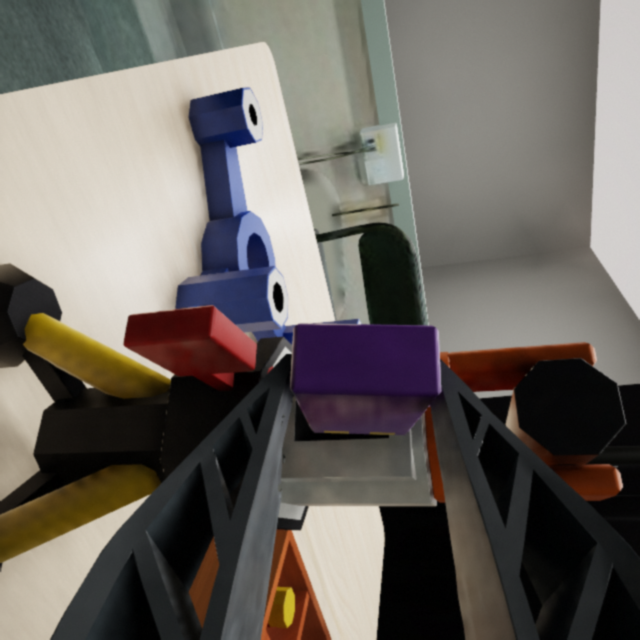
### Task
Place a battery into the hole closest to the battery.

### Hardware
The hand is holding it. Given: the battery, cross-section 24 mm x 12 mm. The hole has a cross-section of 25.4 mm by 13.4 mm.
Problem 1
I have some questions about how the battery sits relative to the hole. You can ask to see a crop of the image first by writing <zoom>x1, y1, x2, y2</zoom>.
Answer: <zoom>170, 220, 450, 500</zoom>
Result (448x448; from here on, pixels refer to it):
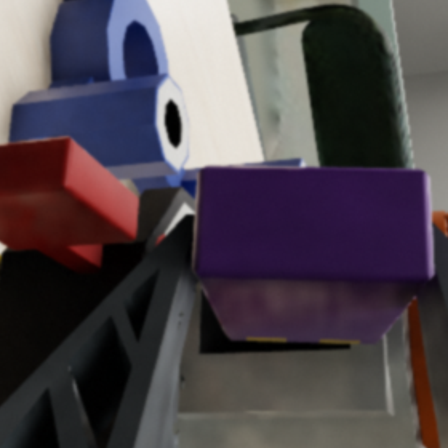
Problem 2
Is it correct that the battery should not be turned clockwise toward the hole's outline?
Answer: Yes
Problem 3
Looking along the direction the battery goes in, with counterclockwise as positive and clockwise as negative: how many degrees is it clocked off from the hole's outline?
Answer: -1.7°
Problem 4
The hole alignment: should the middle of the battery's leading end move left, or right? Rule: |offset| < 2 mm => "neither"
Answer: Left
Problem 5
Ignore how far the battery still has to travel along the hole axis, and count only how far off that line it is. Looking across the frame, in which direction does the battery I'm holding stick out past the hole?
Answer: To the right.
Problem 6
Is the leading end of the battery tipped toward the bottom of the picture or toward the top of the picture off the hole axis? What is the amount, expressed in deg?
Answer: Up, 3.5 deg
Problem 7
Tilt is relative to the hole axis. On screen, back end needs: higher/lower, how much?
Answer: Higher, 3.5°
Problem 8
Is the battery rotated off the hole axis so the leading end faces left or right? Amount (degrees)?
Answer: Left, 13.1 deg
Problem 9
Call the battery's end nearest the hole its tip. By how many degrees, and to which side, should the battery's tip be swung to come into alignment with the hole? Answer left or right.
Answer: 13.1 degrees, right
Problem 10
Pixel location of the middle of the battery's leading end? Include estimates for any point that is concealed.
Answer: (303, 304)
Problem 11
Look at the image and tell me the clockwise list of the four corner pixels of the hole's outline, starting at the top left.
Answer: (201, 275), (348, 266), (351, 349), (198, 355)
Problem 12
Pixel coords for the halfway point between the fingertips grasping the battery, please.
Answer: (305, 229)
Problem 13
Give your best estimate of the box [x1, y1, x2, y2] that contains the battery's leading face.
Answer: [225, 264, 381, 345]
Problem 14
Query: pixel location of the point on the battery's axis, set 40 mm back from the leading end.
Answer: (310, 242)
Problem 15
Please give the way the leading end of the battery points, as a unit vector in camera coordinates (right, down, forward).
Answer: [0.05, 0.34, 0.94]
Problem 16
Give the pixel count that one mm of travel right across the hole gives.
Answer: 5.9
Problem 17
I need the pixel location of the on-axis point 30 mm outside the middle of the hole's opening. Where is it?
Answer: (217, 261)
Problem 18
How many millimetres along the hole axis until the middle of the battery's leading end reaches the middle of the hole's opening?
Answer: 4.8 mm
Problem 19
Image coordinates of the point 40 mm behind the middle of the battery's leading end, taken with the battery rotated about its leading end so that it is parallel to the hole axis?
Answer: (228, 225)
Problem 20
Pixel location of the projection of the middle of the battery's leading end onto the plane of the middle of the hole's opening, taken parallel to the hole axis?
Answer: (309, 310)
